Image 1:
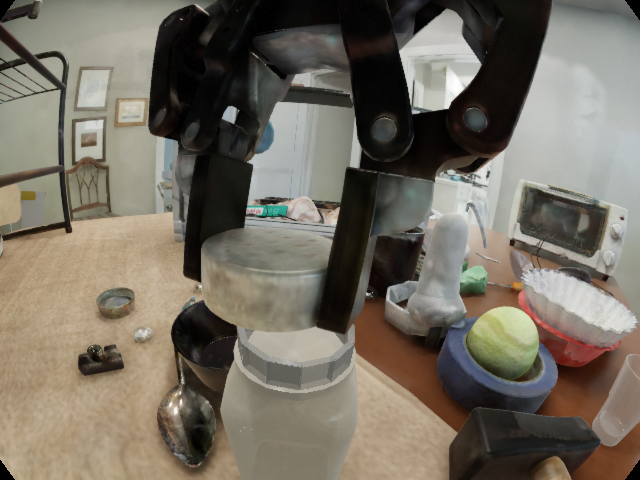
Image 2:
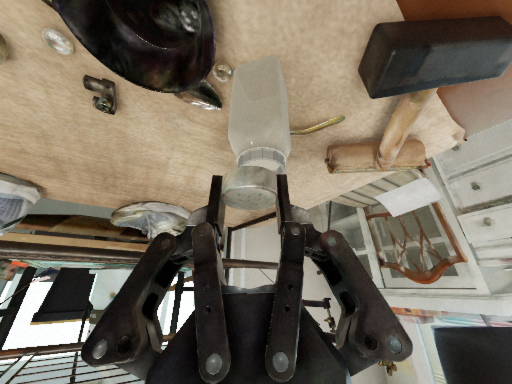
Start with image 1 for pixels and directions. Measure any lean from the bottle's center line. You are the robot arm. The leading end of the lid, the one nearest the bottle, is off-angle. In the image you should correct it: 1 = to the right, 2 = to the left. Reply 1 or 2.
1

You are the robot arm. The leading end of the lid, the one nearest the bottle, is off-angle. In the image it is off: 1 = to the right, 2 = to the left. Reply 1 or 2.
2

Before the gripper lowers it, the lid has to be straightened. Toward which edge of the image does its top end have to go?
Left

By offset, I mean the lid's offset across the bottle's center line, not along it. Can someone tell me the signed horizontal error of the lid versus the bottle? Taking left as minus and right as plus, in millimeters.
-7.5 mm

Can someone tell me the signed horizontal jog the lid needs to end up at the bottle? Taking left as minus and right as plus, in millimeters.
+7.5 mm

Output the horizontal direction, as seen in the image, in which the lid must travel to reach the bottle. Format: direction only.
right

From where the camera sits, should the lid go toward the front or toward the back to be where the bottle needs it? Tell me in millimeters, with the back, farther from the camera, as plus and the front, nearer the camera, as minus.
-4.0 mm

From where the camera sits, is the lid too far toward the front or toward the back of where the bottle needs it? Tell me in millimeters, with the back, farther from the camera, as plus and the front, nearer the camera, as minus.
+4.0 mm

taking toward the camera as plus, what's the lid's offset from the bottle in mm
-4.0 mm

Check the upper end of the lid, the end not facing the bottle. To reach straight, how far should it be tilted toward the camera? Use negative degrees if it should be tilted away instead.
2°
